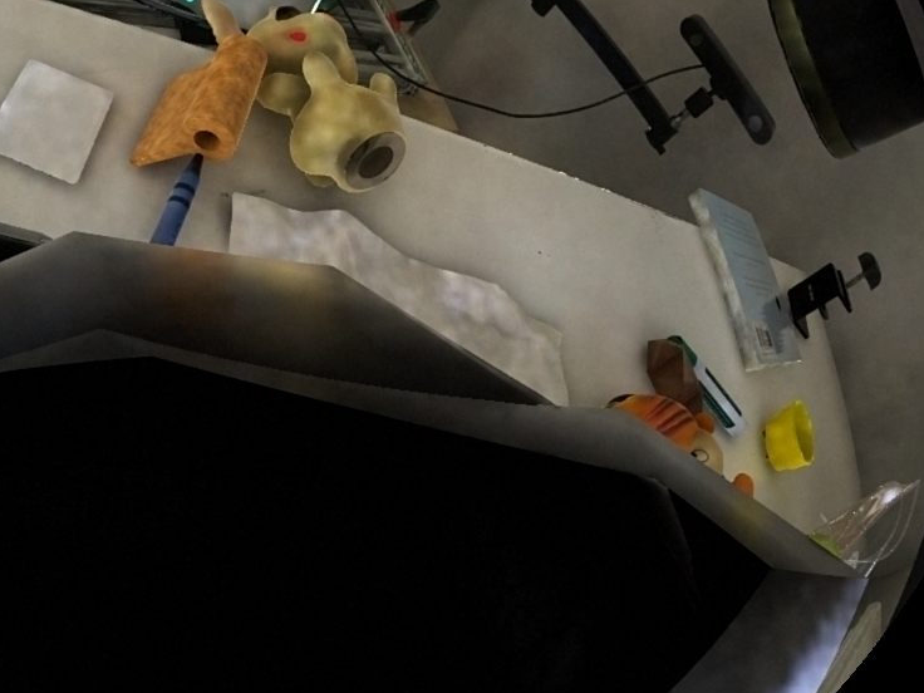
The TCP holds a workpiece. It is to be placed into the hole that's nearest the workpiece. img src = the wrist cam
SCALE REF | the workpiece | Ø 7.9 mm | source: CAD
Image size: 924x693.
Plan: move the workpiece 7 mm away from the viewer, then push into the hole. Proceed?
Not yet. That move goes the wrong way. Shift the workpiece 7 mm toward the viewer. Then guide it straight in.
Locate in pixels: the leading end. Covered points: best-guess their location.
(199,155)
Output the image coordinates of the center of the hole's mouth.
(207,140)
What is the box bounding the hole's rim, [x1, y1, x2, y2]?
[193, 130, 220, 150]
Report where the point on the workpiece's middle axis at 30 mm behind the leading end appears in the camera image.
(172,218)
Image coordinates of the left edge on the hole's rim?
(194,135)
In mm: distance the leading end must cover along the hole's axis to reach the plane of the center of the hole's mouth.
2 mm
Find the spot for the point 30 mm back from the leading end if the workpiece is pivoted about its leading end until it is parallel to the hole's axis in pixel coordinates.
(172,218)
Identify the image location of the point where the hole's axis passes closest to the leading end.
(205,145)
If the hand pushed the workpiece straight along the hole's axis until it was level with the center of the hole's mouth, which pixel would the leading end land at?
(201,151)
